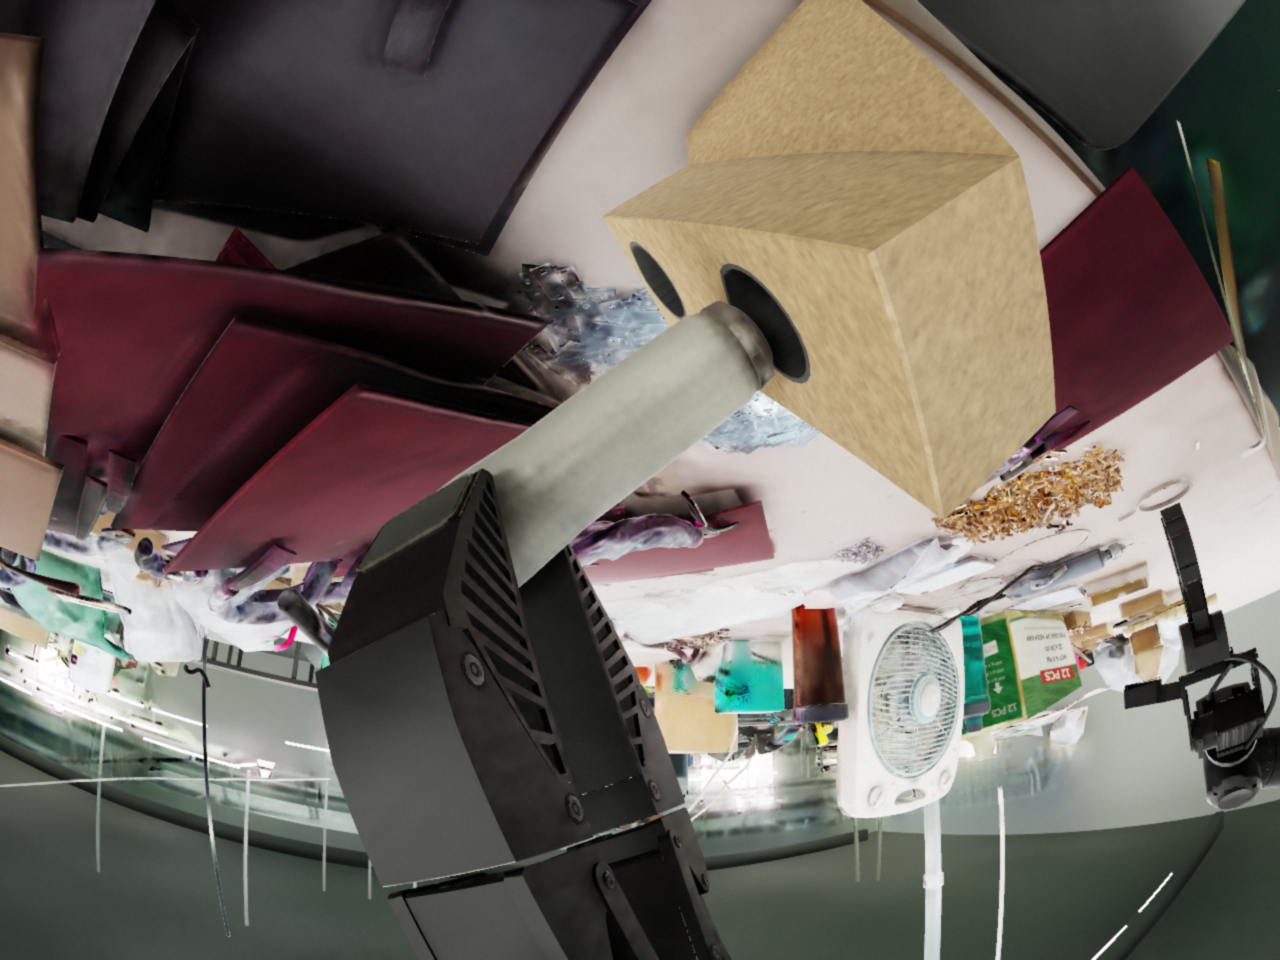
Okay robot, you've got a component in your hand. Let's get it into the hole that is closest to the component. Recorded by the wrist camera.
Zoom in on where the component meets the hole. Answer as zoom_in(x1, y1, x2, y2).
zoom_in(420, 200, 830, 610)
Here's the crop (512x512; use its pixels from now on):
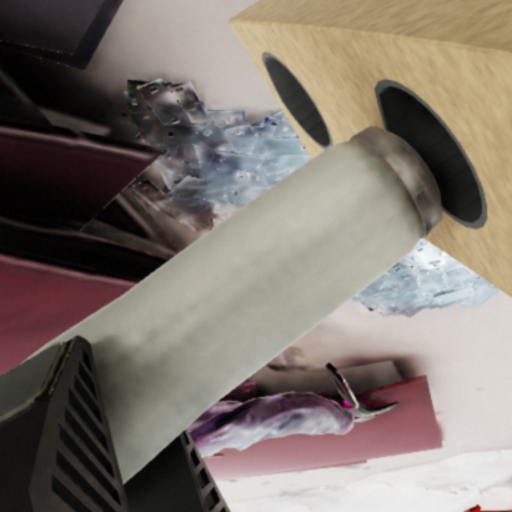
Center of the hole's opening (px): [428, 155]
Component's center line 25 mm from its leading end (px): [309, 244]
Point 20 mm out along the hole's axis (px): [339, 217]
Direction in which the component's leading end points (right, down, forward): [0.80, -0.60, -0.01]
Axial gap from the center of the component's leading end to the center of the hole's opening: 1.0 mm
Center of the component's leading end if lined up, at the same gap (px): [424, 158]
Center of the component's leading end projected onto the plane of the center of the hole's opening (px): [417, 166]
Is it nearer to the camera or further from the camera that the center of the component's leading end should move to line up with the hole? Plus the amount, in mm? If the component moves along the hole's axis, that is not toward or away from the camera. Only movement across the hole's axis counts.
8.9 mm nearer
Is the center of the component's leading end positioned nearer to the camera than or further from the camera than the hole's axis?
Further
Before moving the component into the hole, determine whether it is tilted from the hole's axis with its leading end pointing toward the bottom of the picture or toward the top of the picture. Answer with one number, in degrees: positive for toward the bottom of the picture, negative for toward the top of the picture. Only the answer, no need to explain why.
-0.9
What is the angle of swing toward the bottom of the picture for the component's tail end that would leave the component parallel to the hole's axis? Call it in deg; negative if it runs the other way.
-0.9
